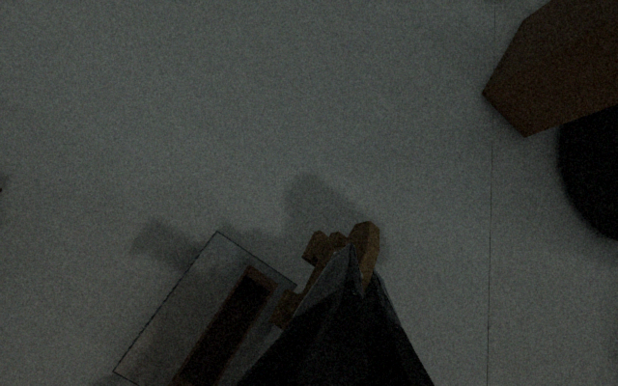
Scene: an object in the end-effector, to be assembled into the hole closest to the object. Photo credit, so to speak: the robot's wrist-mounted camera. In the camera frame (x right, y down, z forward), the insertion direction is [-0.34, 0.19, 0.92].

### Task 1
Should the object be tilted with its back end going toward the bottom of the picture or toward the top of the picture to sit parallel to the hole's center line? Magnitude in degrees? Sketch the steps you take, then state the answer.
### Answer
Leading end at (302, 279)
30 mm back along its center line: (340, 278)
If it were straight, that would be at (328, 284)
The difference has a component of 4.9 px toward the top of the picture
At about 2.75 px/mm, that's 4.9 / 2.75 = 1.8 mm
Its back end leans asin(1.8 / 30) = 3° that way, so its leading end points toward the bottom of the picture
Answer: Down, 3 deg
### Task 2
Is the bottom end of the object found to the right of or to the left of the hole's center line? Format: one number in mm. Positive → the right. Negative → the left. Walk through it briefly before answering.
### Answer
Leading end at (302, 279), hole at (227, 330)
Gap along the axis ≈ 18.2 mm
Pushed straight in, it lands at (290, 276)
Its miss has a component of 61.7 px to the right
Scale that way ≈ 2.02 px/mm
Offset = 61.7 / 2.02 = 30.5 mm
Answer: 30.5
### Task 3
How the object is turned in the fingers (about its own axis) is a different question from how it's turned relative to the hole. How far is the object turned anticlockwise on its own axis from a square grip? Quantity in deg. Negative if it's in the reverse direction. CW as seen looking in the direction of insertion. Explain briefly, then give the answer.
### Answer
Across its leading end, its midline runs from (278, 327) to (322, 237)
Square in the fingers, that would run from (279, 327) to (322, 236)
So it's rolled about 1° clockwise
Answer: -1
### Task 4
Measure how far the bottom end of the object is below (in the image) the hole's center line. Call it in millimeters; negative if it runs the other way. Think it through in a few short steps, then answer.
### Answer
Leading end at (302, 279), hole at (227, 330)
Gap along the axis ≈ 18.2 mm
Pushed straight in, it lands at (290, 276)
Its miss has a component of 51.0 px toward the top of the picture
Scale that way ≈ 2.14 px/mm
Offset = 51.0 / 2.14 = 23.8 mm
Answer: -23.8
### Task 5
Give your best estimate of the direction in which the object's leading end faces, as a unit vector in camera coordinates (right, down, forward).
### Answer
[-0.50, 0.23, 0.83]
